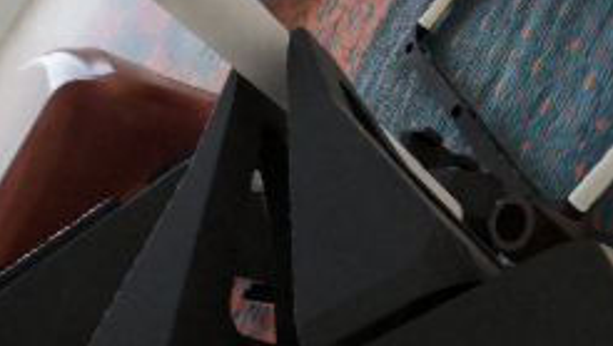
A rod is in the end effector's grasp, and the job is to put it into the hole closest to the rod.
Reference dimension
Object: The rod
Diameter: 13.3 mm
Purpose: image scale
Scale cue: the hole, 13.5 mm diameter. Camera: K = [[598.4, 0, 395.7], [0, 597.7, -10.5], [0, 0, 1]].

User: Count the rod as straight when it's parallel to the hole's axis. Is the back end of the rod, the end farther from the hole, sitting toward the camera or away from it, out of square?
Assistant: Toward the camera
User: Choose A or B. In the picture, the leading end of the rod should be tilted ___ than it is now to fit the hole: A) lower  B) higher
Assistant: B
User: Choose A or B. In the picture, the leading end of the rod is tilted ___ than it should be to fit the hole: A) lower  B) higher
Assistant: A
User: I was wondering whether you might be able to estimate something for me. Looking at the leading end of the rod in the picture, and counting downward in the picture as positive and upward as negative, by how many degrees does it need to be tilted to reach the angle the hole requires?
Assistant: -10°
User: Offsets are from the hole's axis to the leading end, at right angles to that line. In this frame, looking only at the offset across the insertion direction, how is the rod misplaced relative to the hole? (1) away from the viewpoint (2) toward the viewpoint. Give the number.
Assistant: 1
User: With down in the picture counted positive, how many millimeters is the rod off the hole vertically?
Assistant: 7.0 mm
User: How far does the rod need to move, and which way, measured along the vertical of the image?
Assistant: 7.0 mm toward the top
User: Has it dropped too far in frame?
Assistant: Yes
